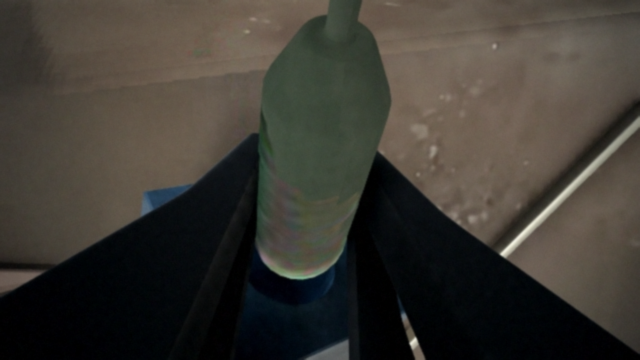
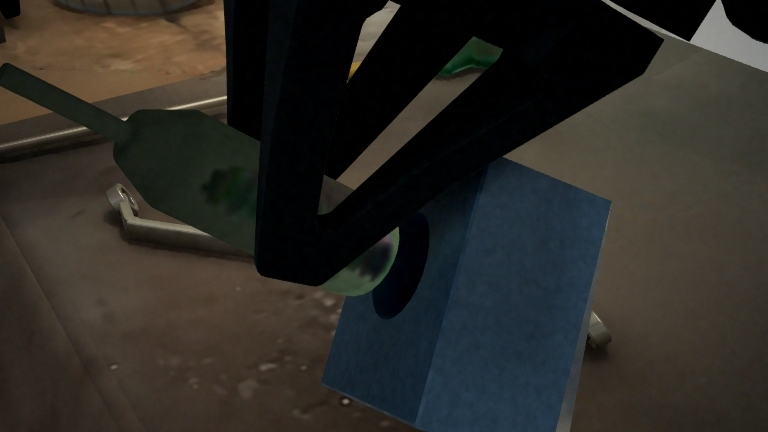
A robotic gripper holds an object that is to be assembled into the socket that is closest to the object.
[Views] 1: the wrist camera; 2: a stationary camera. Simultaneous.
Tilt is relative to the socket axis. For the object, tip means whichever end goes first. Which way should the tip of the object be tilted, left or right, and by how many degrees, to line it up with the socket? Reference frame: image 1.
Left, 6.6 degrees
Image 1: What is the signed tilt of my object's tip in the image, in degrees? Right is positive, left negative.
6.6°
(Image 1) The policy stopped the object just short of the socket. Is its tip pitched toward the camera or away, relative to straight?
Its tip is pitched away from the camera.
